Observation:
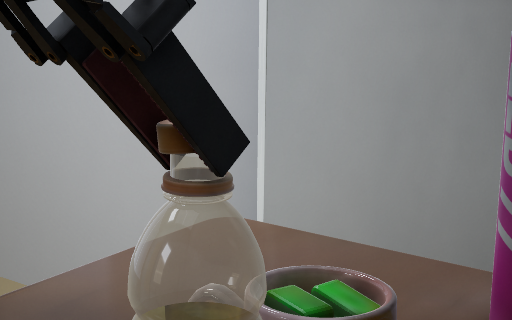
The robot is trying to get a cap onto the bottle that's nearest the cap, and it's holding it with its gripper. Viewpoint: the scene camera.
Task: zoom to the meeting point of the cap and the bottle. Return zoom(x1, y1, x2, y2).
zoom(110, 100, 260, 250)
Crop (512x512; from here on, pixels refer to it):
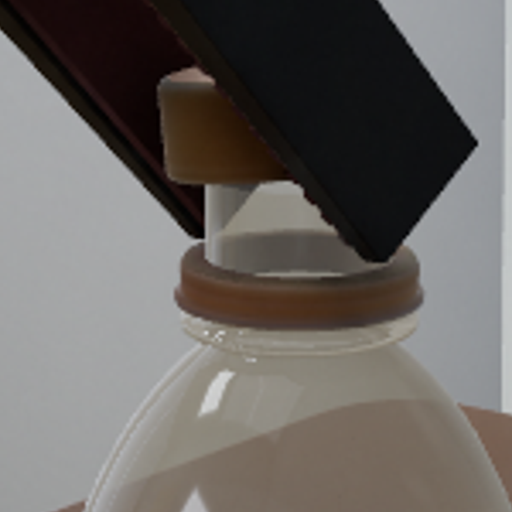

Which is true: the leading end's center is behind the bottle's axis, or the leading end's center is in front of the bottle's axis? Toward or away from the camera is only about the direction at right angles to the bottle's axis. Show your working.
Leading end at [283, 163], bottle at [300, 255]
Gap along the axis ≈ 12.3 mm
Pushed straight on, it lands at [283, 249]
Its miss has a component of 5.6 px away from the viewer
Scale that way ≈ 1.64 px/mm
Offset = 5.6 / 1.64 = 3.4 mm
Answer: behind

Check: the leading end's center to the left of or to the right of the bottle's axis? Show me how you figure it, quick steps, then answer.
Leading end at [283, 163], bottle at [300, 255]
Gap along the axis ≈ 12.3 mm
Pushed straight on, it lands at [283, 249]
Its miss has a component of 16.9 px to the left
Scale that way ≈ 7.18 px/mm
Offset = 16.9 / 7.18 = 2.4 mm
Answer: left

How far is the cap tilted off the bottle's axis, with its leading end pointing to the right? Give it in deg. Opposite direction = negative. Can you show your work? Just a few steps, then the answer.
Leading end at [283, 163]
10 mm back along its center line: [275, 92]
If it were straight, that would be at [283, 92]
The difference has a component of 8.2 px to the left
At about 7.24 px/mm, that's 8.2 / 7.24 = 1.1 mm
Its rear end leans asin(1.1 / 10) = 6° that way, so its leading end points to the right
Answer: 6

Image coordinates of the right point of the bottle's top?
[420, 255]

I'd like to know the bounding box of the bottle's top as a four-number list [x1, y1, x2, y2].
[181, 228, 418, 283]

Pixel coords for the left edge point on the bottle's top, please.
[179, 254]

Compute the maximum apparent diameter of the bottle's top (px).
237

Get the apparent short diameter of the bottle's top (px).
54

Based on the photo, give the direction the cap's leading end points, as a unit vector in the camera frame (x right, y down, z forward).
[0.10, 0.98, 0.17]

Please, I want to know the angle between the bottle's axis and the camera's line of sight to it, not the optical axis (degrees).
77
